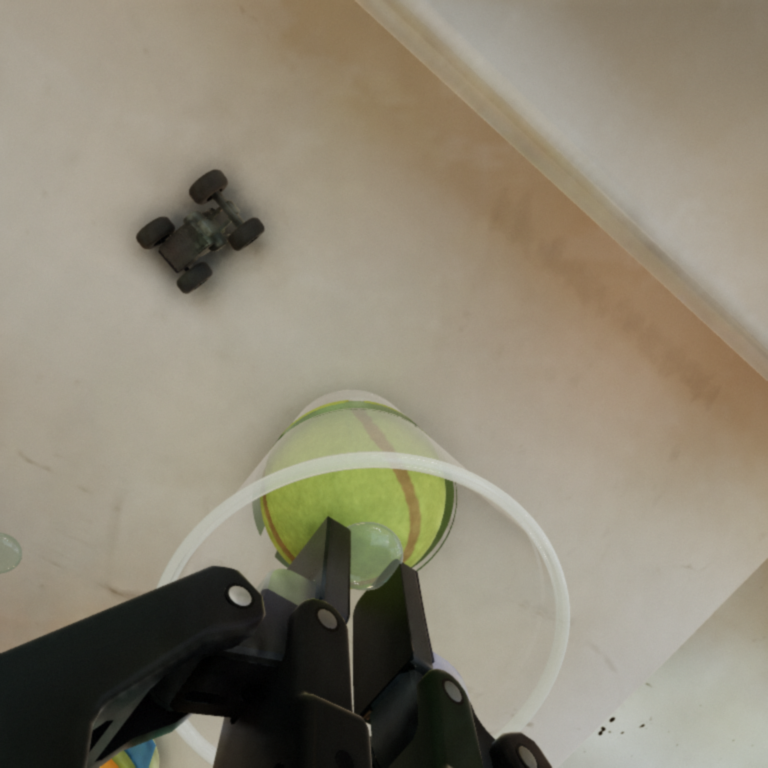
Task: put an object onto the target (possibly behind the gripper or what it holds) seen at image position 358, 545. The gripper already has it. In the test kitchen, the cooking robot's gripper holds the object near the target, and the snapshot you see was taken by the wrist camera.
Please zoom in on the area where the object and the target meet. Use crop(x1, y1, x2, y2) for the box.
crop(340, 480, 470, 610)
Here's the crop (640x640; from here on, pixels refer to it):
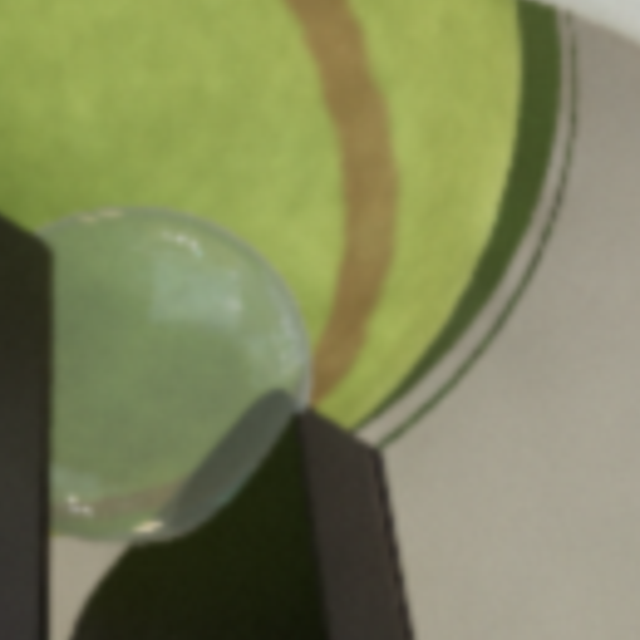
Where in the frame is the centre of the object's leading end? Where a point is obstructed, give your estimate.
(126, 345)
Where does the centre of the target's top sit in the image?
(91, 320)
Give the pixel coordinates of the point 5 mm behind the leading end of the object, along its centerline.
(129, 397)
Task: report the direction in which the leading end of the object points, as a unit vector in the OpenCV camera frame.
[-0.06, -0.27, 0.96]
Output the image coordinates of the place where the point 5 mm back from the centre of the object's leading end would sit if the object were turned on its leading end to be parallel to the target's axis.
(132, 399)
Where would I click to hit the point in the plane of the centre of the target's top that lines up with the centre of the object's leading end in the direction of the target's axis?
(120, 286)
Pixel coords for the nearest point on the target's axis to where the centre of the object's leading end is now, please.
(97, 380)
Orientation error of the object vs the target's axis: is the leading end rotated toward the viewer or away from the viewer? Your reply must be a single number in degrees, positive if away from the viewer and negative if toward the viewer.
1.9
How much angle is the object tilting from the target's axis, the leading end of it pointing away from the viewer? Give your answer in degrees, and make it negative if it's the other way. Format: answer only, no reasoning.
1.9
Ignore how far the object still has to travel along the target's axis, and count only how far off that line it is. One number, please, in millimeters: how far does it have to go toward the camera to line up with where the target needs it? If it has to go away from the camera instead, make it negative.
-2.1 mm
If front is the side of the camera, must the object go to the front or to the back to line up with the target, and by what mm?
To the back, 2.1 mm.
